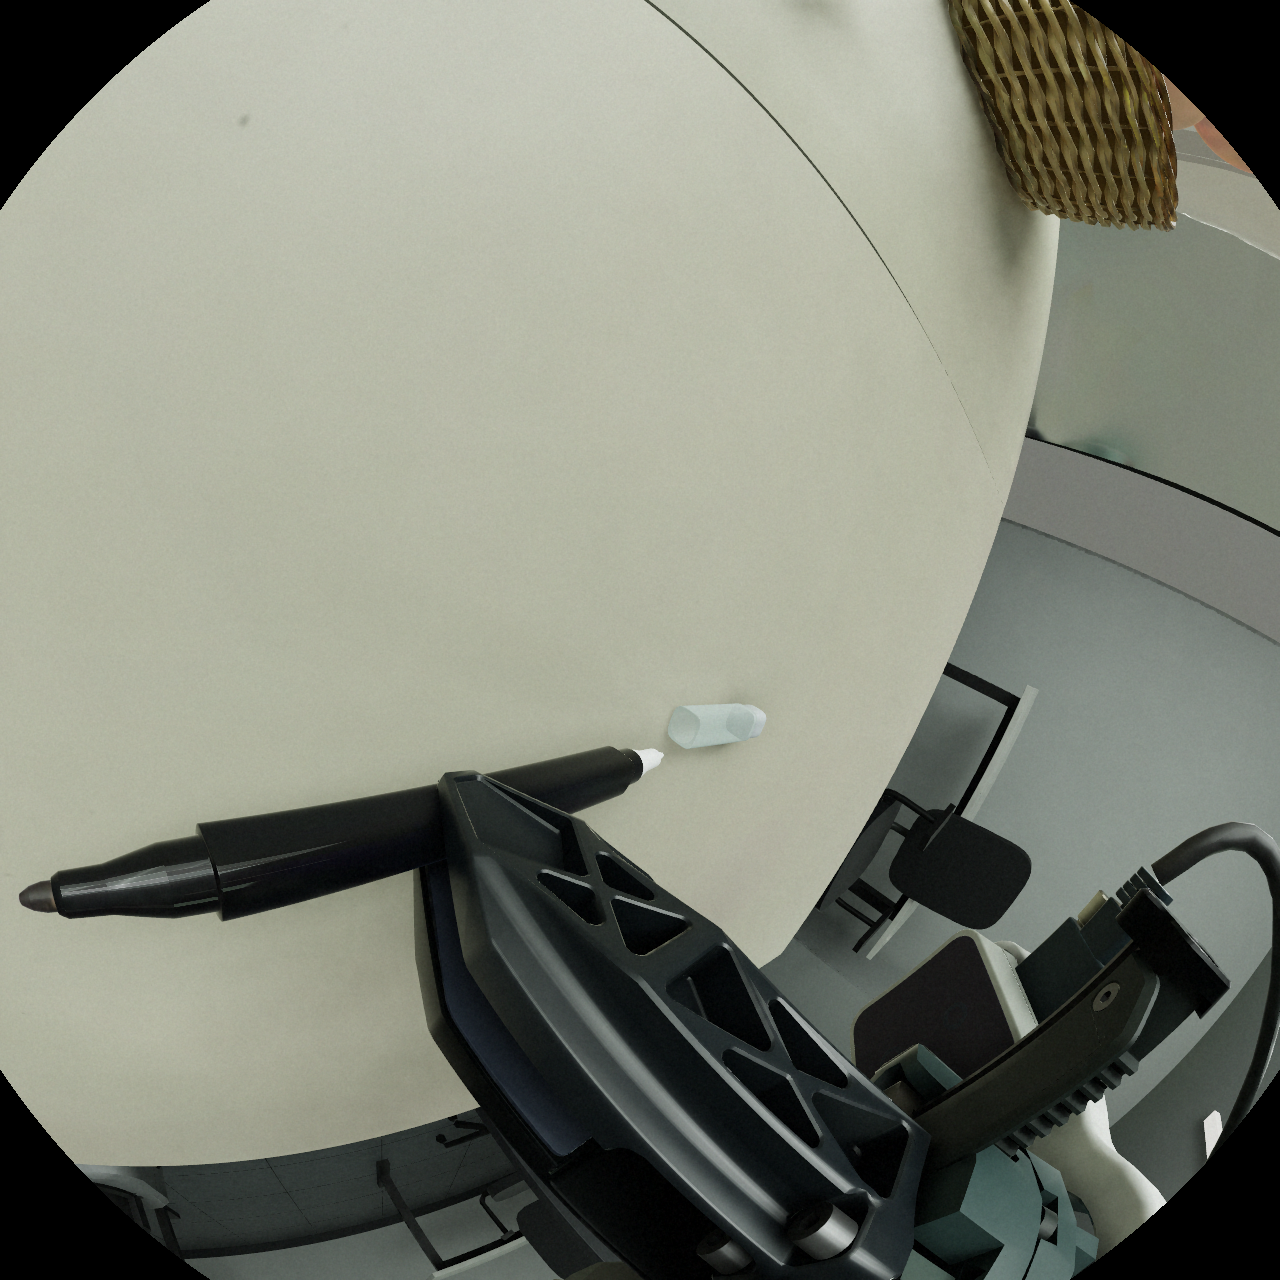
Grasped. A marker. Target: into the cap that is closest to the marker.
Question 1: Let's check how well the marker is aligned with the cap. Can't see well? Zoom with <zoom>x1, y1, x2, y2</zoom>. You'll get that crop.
<zoom>540, 660, 750, 870</zoom>
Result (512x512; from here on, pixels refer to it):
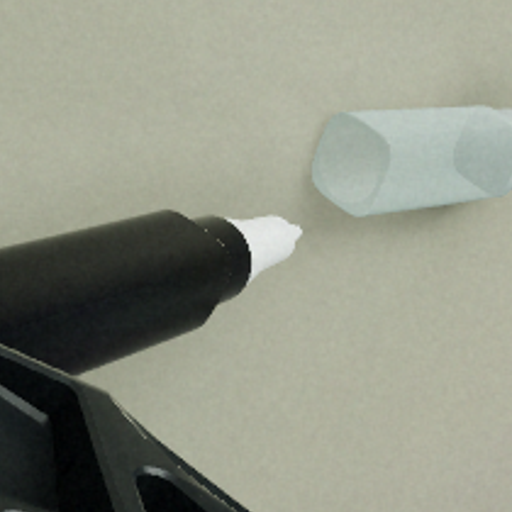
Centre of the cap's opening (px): [349, 164]
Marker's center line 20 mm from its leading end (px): [198, 263]
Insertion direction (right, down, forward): [0.73, 0.06, 0.68]
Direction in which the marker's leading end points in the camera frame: [0.49, 0.04, 0.87]
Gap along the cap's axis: 0.010 m
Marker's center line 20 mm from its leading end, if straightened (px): [149, 248]
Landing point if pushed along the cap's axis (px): [362, 222]

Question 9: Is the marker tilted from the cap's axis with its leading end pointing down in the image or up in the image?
Up

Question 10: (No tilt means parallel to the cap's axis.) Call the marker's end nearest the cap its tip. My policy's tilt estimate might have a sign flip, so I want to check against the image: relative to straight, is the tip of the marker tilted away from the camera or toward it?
The tip is tilted away from the camera.

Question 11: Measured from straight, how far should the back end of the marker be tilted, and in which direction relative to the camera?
17°, away from the camera

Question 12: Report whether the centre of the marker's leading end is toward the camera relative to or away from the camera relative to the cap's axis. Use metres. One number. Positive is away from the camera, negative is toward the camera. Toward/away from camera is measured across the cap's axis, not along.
-0.001

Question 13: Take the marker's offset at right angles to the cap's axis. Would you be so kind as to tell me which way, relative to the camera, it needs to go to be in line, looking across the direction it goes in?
Away from the camera
